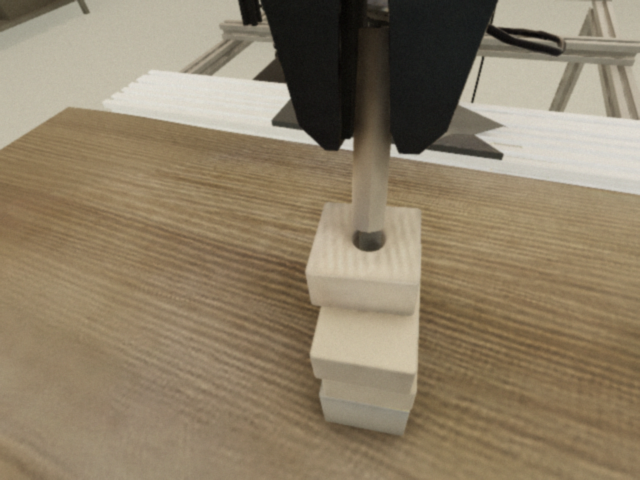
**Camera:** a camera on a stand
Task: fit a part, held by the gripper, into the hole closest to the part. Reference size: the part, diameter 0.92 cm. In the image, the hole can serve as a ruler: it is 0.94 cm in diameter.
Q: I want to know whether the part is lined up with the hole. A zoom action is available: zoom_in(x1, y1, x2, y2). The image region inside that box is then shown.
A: zoom_in(280, 100, 450, 270)
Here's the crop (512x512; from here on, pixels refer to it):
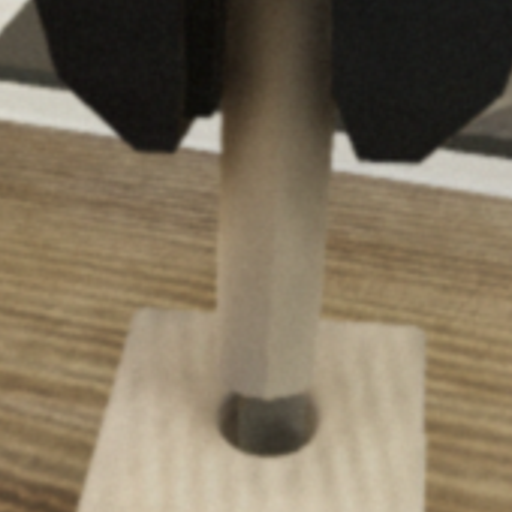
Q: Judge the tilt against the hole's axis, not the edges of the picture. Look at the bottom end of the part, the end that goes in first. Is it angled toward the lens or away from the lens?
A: toward
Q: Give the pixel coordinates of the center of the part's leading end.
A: (264, 377)
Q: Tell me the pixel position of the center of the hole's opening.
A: (267, 415)
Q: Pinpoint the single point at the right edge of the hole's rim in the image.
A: (319, 416)
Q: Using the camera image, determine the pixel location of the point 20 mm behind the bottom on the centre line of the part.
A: (275, 163)
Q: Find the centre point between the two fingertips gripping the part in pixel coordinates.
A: (280, 103)
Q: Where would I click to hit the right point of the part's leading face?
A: (315, 378)
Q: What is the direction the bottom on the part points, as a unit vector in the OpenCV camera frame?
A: [0.02, 0.87, 0.50]
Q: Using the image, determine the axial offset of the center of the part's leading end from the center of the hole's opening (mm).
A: 5.4
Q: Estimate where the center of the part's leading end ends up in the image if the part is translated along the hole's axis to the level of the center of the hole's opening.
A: (264, 416)
